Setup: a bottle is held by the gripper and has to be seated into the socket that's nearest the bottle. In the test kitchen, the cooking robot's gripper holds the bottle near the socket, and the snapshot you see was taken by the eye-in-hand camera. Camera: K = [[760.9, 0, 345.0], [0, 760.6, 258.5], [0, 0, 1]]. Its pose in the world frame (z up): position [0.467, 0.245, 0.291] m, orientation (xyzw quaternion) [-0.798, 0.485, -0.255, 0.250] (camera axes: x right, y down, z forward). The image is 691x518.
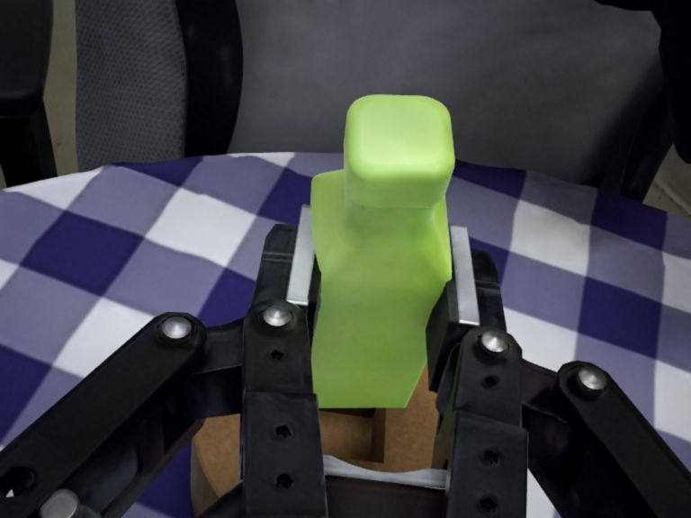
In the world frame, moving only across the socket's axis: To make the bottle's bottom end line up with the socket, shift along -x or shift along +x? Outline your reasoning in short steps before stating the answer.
Move right ≈ 0.7 mm, along [0.15, -0.99, 0.00]
Move farther from the camera ≈ 1.9 mm, along [0.99, 0.15, 0.00]
x: 0.7 × 0.15 + 1.9 × 0.99 = 2.0 mm
=> +x
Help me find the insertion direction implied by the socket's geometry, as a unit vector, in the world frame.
[0.00, 0.00, -1.00]
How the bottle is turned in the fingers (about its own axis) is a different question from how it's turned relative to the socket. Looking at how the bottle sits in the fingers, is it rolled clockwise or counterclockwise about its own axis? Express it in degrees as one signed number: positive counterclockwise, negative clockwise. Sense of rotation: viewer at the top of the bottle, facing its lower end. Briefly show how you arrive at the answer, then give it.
Across its lower end, its midline runs from [304, 363] to [400, 363]
Square in the fingers, that would run from [304, 358] to [400, 369]
So it's rolled about 7° counterclockwise
=> 7
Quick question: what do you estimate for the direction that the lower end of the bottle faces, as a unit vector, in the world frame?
[0.24, 0.00, -0.97]
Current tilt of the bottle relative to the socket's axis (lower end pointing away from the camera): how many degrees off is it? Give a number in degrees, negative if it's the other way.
14
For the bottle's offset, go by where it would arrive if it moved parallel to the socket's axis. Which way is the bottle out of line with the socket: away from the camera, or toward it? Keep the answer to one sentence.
It is out of line toward the camera.
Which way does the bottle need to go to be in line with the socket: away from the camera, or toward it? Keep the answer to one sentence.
It needs to go away from the camera.
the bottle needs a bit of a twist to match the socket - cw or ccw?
cw
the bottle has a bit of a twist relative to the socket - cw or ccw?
ccw
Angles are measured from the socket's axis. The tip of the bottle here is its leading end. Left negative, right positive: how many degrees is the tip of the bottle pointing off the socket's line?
2°
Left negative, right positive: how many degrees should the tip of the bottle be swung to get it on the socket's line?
-2°
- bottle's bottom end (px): [352, 363]
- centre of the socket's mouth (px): [338, 414]
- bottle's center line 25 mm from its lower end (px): [359, 333]
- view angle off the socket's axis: 31°
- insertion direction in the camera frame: [-0.17, 0.65, 0.74]
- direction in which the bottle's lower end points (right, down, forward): [-0.07, 0.48, 0.88]
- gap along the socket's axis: 36.0 mm
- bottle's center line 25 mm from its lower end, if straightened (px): [367, 317]
